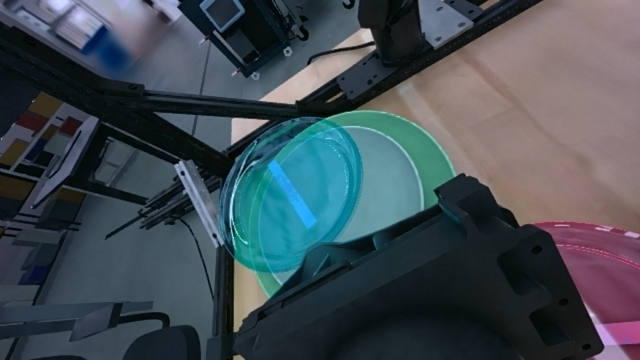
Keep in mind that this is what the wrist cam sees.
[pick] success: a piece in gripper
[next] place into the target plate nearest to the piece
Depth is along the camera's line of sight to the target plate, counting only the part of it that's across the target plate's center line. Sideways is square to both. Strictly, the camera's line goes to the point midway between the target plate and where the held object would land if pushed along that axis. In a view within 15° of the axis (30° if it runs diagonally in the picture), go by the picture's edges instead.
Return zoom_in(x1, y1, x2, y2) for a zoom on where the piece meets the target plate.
zoom_in(150, 0, 490, 340)
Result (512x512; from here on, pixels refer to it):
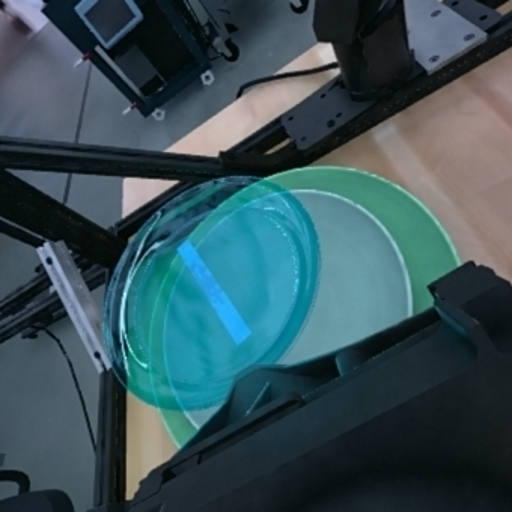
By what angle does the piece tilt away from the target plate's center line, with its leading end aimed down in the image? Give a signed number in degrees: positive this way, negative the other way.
3
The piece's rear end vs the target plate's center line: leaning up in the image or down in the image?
up
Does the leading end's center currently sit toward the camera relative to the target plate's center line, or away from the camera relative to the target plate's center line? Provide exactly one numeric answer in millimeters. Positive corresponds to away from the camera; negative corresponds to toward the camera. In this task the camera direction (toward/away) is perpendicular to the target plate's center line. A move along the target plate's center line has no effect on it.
17.0
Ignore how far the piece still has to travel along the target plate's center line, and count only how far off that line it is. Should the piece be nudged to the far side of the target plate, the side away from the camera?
No
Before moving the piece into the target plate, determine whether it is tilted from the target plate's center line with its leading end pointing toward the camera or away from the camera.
away
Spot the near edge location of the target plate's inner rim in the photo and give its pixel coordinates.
(386, 381)
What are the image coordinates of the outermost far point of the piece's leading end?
(158, 250)
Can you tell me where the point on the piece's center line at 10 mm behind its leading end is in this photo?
(202, 279)
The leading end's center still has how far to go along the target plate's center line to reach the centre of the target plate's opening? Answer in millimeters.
42.2 mm
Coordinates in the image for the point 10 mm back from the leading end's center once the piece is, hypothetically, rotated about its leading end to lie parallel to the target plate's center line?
(201, 279)
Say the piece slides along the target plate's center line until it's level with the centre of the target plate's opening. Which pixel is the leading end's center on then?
(242, 304)
